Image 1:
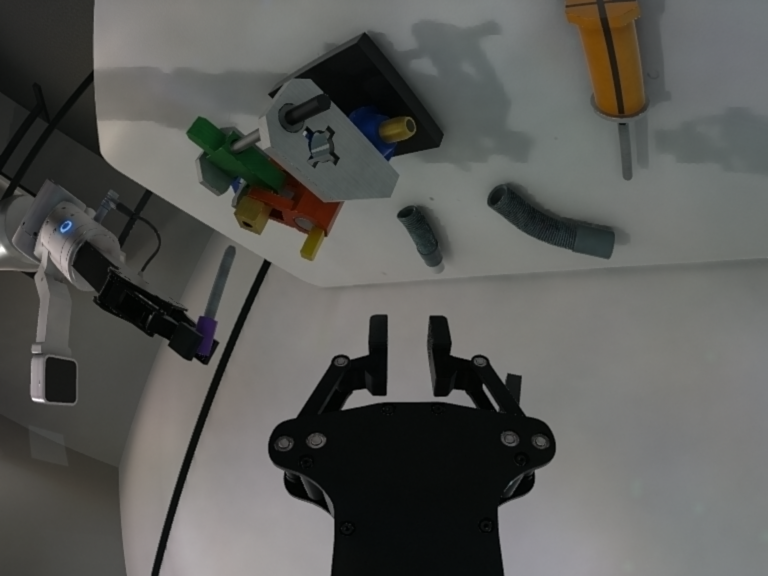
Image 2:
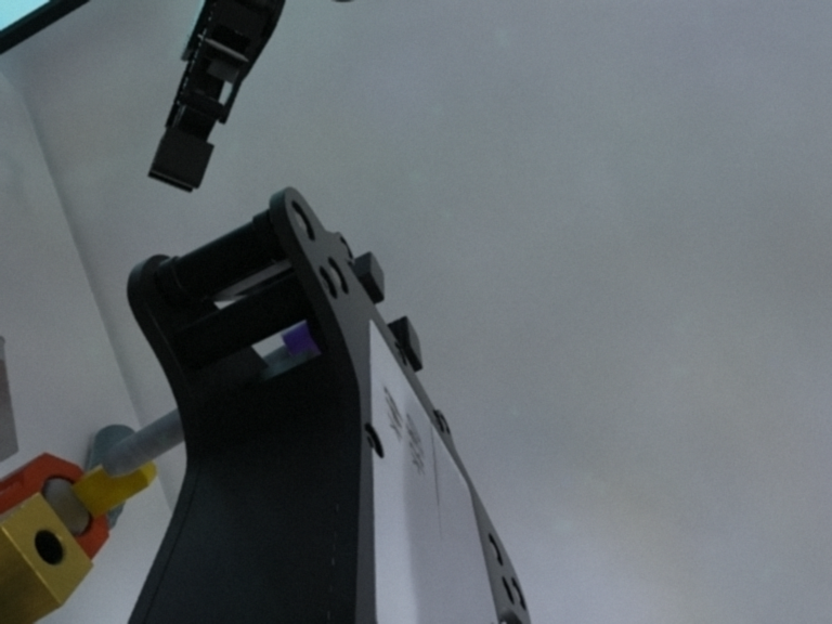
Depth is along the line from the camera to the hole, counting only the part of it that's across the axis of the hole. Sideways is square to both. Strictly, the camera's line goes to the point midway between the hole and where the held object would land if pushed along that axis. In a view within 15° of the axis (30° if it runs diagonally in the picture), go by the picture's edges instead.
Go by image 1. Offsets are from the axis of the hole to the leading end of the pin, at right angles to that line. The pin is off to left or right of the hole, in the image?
Left

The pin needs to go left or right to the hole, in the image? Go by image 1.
Right

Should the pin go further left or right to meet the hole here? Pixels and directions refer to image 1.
right

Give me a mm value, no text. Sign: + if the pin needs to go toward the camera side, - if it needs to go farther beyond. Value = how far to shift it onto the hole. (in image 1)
-9

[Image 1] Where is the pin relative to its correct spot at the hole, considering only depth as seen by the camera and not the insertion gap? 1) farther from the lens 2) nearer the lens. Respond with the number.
2

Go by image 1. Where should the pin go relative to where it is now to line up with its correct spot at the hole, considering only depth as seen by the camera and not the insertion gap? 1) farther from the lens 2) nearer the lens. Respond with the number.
1

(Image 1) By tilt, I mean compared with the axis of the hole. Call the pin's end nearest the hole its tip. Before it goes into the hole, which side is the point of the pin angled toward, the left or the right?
It's angled toward the left.

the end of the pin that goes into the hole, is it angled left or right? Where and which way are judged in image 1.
left

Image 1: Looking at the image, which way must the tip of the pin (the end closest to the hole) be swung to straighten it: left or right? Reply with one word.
right
